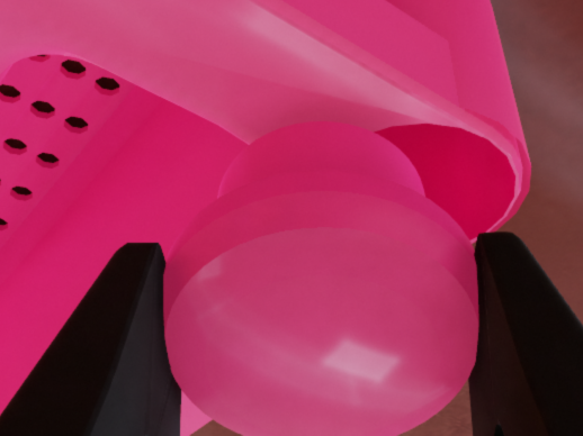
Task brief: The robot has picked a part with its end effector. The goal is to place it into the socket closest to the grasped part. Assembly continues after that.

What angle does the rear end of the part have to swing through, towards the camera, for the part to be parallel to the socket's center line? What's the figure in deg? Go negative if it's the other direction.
-14
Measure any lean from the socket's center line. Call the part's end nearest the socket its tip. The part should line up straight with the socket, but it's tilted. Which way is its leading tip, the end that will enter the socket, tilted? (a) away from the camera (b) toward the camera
a
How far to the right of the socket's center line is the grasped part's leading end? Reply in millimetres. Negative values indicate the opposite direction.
-10
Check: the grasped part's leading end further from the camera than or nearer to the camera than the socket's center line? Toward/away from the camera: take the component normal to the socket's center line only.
Nearer
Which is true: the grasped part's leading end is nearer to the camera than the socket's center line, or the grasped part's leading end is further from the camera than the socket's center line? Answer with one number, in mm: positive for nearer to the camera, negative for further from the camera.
7
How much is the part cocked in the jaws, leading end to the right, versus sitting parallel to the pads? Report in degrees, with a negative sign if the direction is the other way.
0
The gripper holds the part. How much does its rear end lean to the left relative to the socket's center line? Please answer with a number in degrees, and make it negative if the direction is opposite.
-1
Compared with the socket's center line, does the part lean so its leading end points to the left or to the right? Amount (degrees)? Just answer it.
Left, 1 degree
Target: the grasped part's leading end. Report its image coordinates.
(321, 210)
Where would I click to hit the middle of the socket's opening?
(413, 194)
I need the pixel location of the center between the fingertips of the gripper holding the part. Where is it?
(321, 275)
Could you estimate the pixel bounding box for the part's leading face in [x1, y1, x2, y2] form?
[217, 121, 425, 287]
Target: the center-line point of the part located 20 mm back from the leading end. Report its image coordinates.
(323, 350)
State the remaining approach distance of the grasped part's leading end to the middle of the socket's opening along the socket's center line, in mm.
7 mm
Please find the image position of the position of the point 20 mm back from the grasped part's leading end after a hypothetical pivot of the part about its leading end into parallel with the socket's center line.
(325, 382)
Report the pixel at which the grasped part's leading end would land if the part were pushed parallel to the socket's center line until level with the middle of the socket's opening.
(320, 160)
